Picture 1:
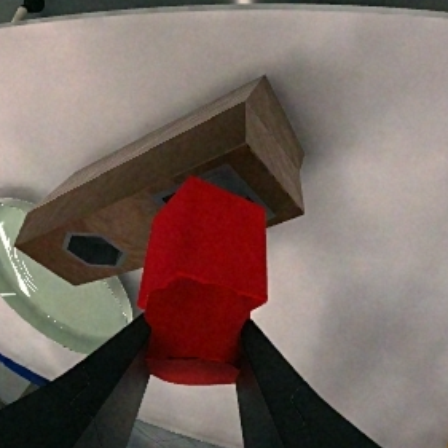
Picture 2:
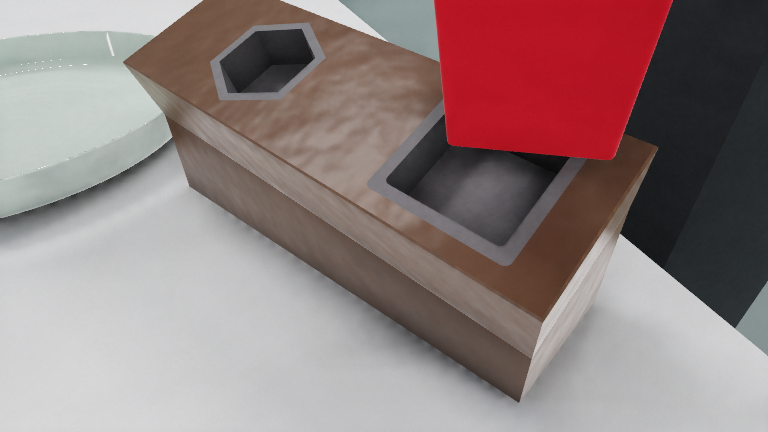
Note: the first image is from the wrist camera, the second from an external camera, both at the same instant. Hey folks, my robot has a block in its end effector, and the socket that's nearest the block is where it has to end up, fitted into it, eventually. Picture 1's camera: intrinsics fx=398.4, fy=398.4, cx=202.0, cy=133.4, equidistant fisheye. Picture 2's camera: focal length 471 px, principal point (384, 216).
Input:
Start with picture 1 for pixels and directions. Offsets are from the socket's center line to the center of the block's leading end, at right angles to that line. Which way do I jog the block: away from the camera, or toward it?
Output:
away

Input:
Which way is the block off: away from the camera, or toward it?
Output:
toward

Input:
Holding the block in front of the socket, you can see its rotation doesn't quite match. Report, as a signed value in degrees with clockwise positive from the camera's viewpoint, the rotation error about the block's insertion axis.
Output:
-23.9 degrees

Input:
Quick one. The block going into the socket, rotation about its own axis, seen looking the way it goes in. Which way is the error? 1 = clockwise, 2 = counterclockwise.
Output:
2

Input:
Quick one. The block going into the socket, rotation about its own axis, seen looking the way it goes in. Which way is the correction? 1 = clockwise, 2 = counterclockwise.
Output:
1

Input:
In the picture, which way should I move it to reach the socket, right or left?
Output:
right

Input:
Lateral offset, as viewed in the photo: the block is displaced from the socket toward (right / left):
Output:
Left

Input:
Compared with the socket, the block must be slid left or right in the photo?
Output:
Right

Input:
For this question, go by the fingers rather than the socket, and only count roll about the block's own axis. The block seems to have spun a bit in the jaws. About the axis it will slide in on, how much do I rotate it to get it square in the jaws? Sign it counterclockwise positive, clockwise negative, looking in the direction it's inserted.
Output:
28.7°

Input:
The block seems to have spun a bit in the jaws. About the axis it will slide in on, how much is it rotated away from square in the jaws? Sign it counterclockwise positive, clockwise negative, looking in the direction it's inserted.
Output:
-28.7°

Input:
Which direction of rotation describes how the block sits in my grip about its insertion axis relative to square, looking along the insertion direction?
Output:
Clockwise
